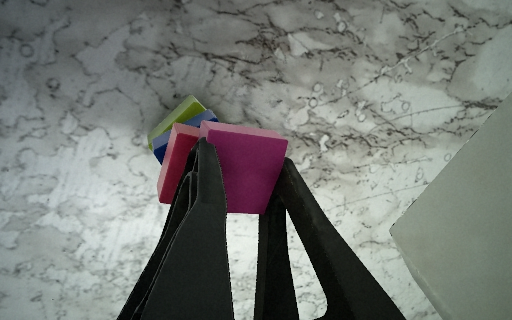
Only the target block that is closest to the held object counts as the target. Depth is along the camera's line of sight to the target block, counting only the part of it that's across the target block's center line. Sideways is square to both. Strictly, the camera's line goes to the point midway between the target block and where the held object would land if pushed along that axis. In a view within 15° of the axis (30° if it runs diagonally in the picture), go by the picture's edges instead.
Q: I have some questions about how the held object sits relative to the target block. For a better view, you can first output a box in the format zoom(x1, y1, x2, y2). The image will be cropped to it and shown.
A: zoom(90, 40, 370, 320)
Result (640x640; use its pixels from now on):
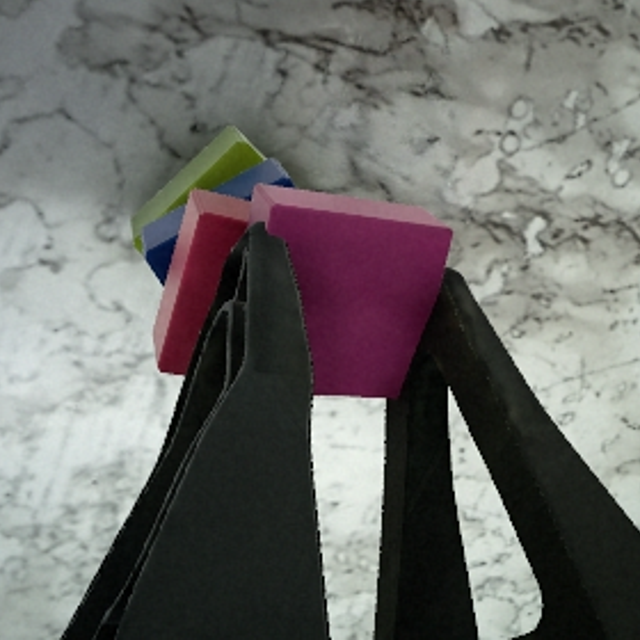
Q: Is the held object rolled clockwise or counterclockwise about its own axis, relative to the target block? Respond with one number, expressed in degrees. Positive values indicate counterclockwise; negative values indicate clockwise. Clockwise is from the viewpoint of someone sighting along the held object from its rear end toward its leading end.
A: +6
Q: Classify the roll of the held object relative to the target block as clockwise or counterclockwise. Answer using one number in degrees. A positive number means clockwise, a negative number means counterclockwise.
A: -6
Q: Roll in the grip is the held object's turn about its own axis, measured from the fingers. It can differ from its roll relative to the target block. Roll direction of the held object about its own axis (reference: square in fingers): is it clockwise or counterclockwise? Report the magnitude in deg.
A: 7° counterclockwise
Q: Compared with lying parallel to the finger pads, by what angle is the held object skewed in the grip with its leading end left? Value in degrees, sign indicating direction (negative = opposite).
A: 0
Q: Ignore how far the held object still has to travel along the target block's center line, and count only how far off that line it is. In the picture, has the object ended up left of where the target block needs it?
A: No
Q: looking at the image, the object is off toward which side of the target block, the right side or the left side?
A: the right side
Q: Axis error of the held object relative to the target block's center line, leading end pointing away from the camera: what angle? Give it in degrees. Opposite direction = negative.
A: +2
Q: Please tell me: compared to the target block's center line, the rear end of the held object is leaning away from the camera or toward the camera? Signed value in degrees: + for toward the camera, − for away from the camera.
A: +2
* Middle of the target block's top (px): (266, 311)
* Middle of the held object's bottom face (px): (324, 279)
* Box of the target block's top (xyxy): [155, 211, 374, 400]
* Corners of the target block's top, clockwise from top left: (200, 211), (374, 250), (323, 400), (155, 374)
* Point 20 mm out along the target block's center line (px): (290, 365)
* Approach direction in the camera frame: [-0.30, -0.37, 0.88]
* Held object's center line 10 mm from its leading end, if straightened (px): (339, 302)
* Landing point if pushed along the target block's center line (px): (322, 277)
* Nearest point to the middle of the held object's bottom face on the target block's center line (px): (267, 315)
